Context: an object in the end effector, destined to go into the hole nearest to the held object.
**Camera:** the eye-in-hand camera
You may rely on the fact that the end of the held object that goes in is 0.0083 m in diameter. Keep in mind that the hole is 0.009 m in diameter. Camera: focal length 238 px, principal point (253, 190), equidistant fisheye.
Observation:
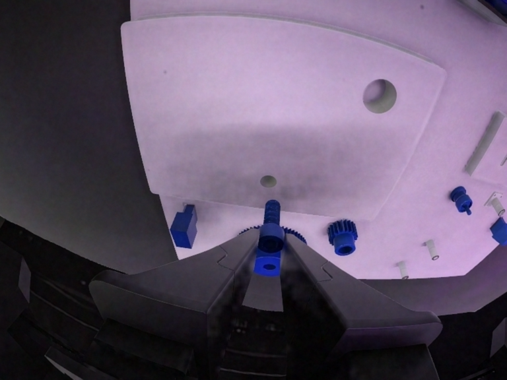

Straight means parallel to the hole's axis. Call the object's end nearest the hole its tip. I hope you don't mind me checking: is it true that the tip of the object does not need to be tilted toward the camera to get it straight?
No
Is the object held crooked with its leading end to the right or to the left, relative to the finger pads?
Left
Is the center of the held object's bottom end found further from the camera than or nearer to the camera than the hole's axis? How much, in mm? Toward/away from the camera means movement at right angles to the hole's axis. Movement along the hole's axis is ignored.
8 mm further
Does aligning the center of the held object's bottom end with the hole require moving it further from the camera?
No
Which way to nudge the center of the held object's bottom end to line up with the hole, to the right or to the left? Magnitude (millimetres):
3 mm left
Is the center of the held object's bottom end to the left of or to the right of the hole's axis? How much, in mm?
3 mm right
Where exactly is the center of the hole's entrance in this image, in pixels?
(268, 182)
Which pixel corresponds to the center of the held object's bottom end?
(272, 205)
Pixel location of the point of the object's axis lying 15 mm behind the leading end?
(272, 224)
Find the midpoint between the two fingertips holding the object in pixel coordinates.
(273, 237)
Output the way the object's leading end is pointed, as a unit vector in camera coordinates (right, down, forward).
[0.09, -0.58, 0.81]
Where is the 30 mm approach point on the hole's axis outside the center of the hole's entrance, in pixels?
(265, 224)
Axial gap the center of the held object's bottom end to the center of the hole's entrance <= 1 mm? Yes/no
No
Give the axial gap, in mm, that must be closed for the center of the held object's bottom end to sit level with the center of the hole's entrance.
10 mm
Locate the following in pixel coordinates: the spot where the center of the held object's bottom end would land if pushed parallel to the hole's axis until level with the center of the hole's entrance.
(273, 193)
